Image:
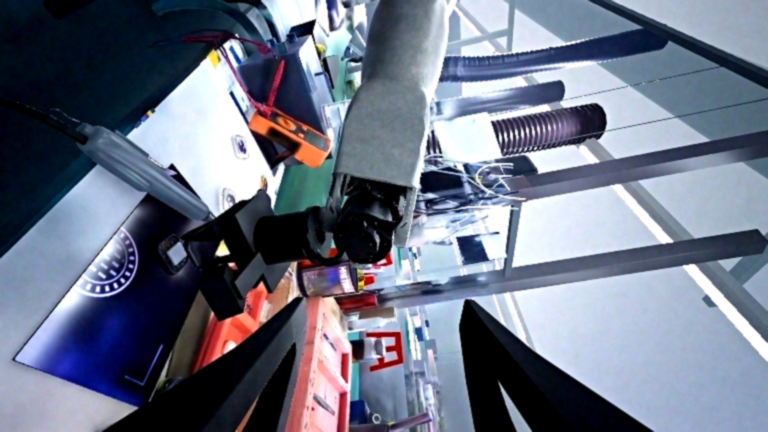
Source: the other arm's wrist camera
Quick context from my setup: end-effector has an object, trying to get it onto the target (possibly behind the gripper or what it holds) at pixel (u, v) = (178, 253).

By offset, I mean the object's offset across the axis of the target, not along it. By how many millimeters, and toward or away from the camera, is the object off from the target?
3.0 mm toward the camera.
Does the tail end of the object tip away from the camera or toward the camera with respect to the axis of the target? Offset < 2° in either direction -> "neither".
away
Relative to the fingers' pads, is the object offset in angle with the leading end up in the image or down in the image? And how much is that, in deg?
Can't tell exactly from this view: somewhere between 35° up and 27° down. A closer look or another angle would help.
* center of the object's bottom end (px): (196, 250)
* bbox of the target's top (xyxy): [168, 241, 188, 265]
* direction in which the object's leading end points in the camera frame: [-0.97, 0.22, 0.04]
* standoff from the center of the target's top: 26.5 mm
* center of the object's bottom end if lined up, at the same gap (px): (198, 249)
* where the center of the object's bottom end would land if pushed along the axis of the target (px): (177, 254)
